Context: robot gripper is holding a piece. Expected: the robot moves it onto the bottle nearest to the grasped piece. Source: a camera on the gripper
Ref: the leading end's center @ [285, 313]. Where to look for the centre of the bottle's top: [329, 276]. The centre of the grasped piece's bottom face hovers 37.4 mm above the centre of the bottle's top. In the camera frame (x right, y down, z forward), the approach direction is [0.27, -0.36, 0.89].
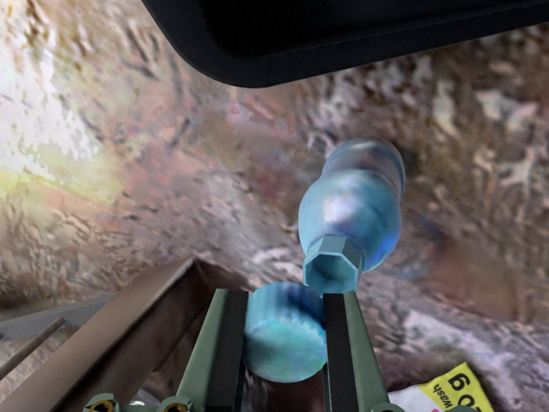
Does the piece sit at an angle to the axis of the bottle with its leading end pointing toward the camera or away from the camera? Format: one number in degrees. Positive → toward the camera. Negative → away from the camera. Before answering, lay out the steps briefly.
Leading end at [285, 313]
10 mm back along its center line: [285, 333]
If it were straight, that would be at [278, 329]
The difference has a component of 1.0 px away from the camera
At about 2.22 px/mm, that's 1.0 / 2.22 = 0.5 mm
Its back end leans asin(0.5 / 10) = 3° that way, so its leading end points toward the camera
So: 3
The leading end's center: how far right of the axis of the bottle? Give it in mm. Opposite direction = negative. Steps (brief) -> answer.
Leading end at [285, 313], bottle at [329, 276]
Gap along the axis ≈ 37.4 mm
Pushed straight on, it lands at [306, 266]
Its miss has a component of 26.0 px left
Scale that way ≈ 2.26 px/mm
Offset = 26.0 / 2.26 = 11.5 mm
So: -11.5
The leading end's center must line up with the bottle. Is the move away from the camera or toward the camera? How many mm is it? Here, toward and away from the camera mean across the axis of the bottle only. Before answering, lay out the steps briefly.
Leading end at [285, 313], bottle at [329, 276]
Gap along the axis ≈ 37.4 mm
Pushed straight on, it lands at [306, 266]
Its miss has a component of 1.3 px toward the camera
Scale that way ≈ 1.91 px/mm
Offset = 1.3 / 1.91 = 0.7 mm
So: away, 0.7 mm
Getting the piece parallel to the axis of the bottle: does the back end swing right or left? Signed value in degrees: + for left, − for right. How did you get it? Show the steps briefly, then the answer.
Leading end at [285, 313]
10 mm back along its center line: [285, 333]
If it were straight, that would be at [278, 329]
The difference has a component of 7.0 px right
At about 2.81 px/mm, that's 7.0 / 2.81 = 2.5 mm
Its back end leans asin(2.5 / 10) = 14° that way, so its leading end points left
So: 14
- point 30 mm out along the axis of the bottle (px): [317, 315]
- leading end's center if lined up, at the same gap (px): [313, 327]
